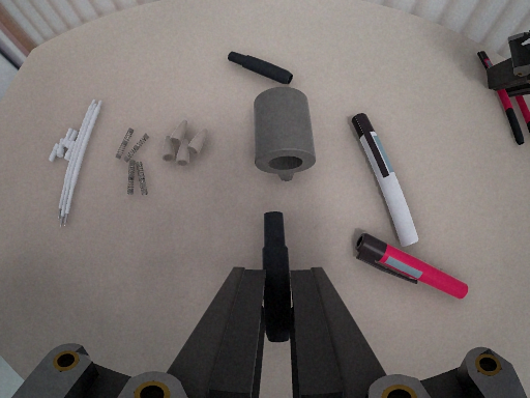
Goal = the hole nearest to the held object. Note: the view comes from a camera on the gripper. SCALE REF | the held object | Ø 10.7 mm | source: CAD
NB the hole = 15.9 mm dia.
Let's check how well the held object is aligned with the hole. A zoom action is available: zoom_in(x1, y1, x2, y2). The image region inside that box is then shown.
zoom_in(120, 90, 380, 350)
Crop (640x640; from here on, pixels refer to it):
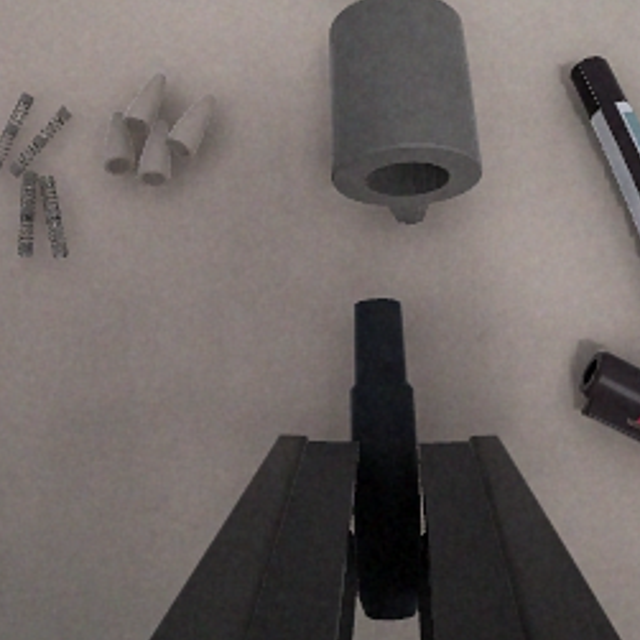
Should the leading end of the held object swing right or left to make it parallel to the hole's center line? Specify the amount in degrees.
right, 1°
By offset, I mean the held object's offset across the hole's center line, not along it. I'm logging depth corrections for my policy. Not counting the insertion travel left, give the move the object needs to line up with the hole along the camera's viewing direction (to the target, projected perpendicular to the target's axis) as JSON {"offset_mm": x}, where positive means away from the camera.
{"offset_mm": 6.0}
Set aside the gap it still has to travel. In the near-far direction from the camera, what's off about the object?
It's too near the camera.
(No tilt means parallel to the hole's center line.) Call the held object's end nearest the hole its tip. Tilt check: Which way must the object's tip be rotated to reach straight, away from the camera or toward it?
The tip must be rotated 4° toward the camera.
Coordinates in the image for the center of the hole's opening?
(407, 180)
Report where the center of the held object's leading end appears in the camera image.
(377, 305)
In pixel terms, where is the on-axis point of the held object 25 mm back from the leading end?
(384, 458)
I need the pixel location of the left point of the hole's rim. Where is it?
(364, 182)
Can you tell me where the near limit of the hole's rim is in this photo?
(407, 161)
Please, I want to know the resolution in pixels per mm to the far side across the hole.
2.1
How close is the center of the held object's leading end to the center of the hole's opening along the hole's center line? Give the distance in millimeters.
24.5 mm
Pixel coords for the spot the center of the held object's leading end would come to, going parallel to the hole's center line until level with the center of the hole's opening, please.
(371, 168)
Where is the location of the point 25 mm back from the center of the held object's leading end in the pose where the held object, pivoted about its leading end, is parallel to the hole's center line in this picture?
(383, 457)
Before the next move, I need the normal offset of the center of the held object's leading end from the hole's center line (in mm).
8.8 mm
